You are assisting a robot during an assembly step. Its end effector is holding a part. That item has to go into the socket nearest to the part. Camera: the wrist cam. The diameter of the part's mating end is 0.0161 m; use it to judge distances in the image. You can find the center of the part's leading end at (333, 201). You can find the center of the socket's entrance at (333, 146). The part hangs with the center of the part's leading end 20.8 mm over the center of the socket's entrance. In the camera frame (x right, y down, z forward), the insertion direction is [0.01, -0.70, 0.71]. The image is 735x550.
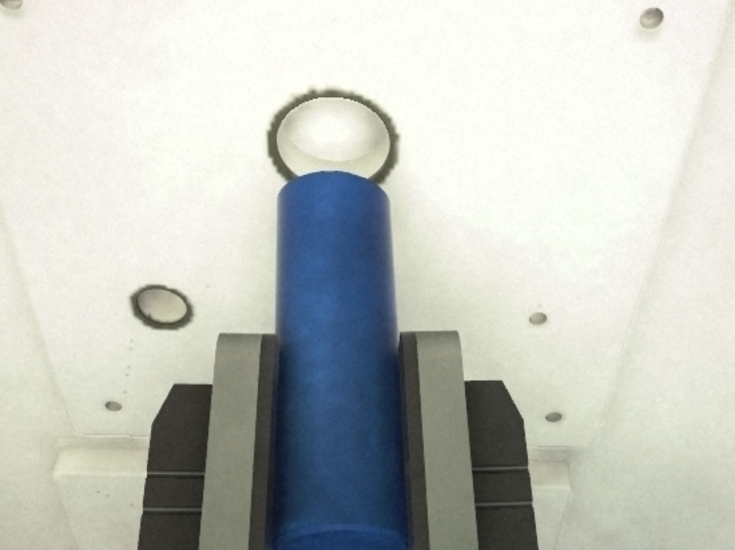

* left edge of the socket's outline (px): (275, 141)
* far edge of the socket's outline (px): (329, 191)
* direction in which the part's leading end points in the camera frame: [-0.04, -0.86, 0.52]
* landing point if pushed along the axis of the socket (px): (340, 115)
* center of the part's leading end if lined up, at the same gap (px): (326, 233)

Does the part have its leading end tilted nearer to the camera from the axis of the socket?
yes

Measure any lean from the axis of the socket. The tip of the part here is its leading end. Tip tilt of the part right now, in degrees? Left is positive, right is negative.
+4°

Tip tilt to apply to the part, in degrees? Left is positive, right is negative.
-4°

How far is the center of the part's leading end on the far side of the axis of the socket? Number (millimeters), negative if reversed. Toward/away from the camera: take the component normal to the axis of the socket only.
-6

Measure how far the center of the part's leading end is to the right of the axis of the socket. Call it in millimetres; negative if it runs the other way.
1

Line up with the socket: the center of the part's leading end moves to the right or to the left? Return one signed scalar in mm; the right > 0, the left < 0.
-1
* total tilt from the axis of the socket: 15°
